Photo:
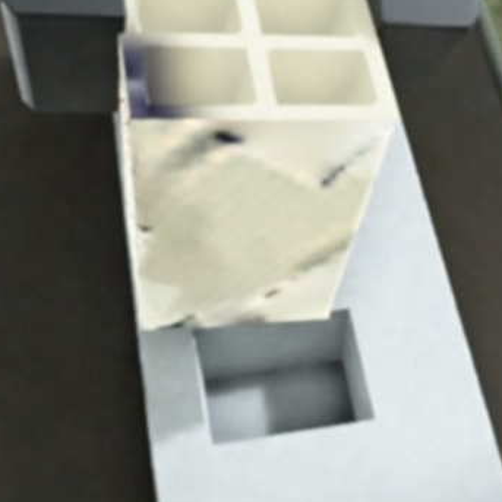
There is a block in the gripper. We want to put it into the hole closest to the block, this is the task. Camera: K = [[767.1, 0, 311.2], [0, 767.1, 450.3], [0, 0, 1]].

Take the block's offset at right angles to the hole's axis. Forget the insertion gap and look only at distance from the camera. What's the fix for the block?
Move it toward the camera.

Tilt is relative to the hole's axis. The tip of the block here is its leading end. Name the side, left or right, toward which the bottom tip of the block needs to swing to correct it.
right

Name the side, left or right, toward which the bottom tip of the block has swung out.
left

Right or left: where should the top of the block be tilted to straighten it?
left

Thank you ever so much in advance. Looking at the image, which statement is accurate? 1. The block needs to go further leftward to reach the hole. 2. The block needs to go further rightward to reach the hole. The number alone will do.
2
